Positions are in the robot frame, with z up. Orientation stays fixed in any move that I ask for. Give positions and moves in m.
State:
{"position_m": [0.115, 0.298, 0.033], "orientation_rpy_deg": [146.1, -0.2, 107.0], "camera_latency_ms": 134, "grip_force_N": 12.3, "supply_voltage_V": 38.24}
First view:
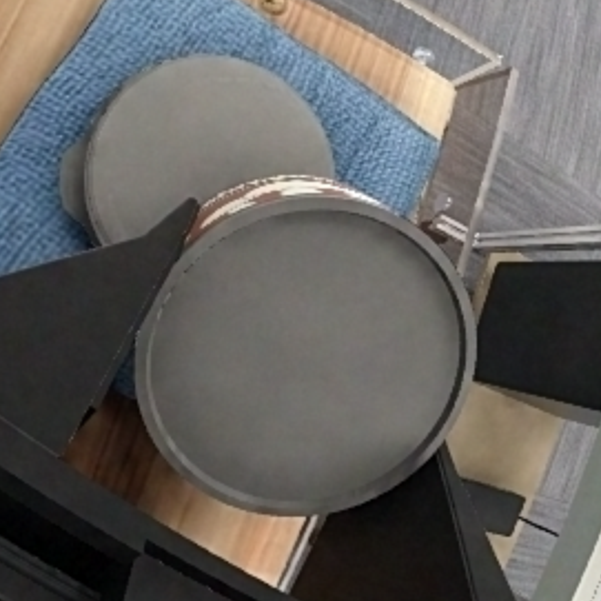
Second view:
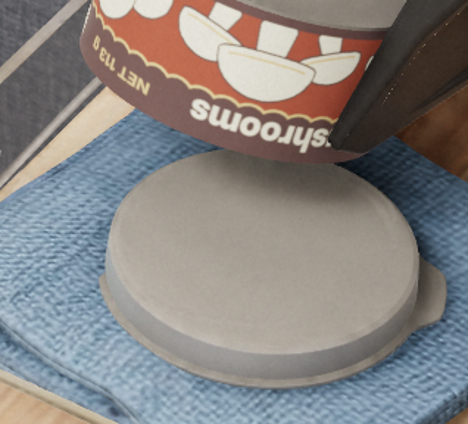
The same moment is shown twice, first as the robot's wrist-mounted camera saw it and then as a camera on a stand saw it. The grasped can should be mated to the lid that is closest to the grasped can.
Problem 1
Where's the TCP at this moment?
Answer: [0.115, 0.298, 0.033]
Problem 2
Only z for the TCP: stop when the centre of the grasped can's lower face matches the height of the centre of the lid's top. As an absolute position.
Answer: [0.115, 0.298, 0.020]
